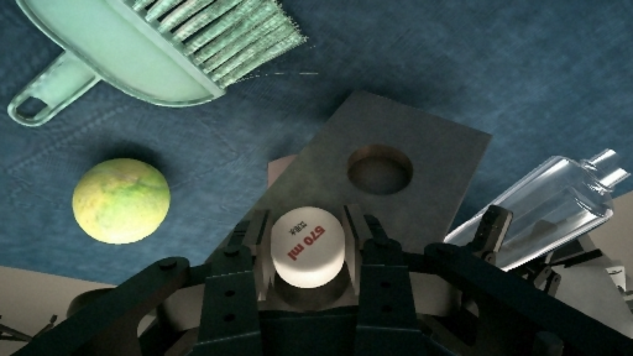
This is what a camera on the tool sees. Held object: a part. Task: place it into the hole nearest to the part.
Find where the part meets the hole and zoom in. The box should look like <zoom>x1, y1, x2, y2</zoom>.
<zoom>220, 180, 390, 350</zoom>
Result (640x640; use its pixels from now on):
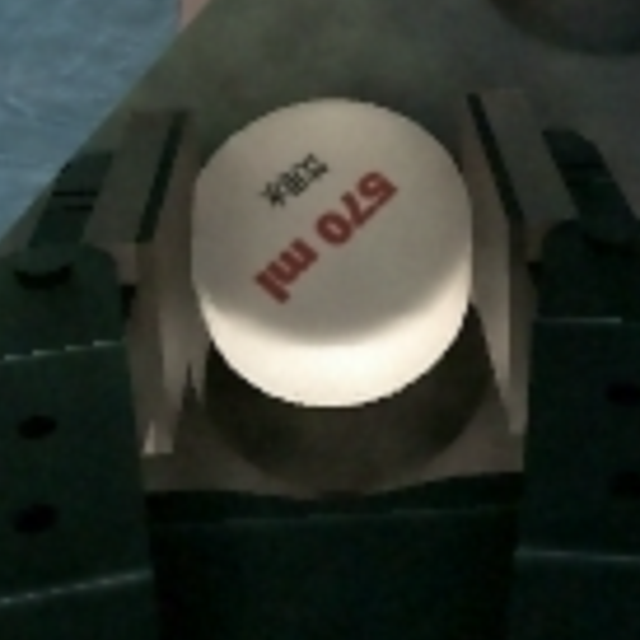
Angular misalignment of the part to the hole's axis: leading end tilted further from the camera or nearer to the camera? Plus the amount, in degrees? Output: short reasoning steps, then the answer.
Leading end at (336, 281)
10 mm back along its center line: (329, 243)
If it were straight, that would be at (329, 243)
The difference has a component of 0.2 px nearer to the camera
At about 7.78 px/mm, that's 0.2 / 7.78 = 0.0 mm
Its rear end leans asin(0.0 / 10) = 0° that way
So: 0°
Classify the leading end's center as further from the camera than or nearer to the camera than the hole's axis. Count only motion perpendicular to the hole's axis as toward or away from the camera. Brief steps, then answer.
Leading end at (336, 281), hole at (342, 337)
Gap along the axis ≈ 2.7 mm
Pushed straight in, it lands at (337, 291)
Its miss has a component of 46.1 px further from the camera
Scale that way ≈ 7.65 px/mm
Offset = 46.1 / 7.65 = 6.0 mm
So: Further
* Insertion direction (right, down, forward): [0.05, 0.61, 0.79]
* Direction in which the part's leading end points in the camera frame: [0.05, 0.61, 0.79]
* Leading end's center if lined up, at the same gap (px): (341, 328)
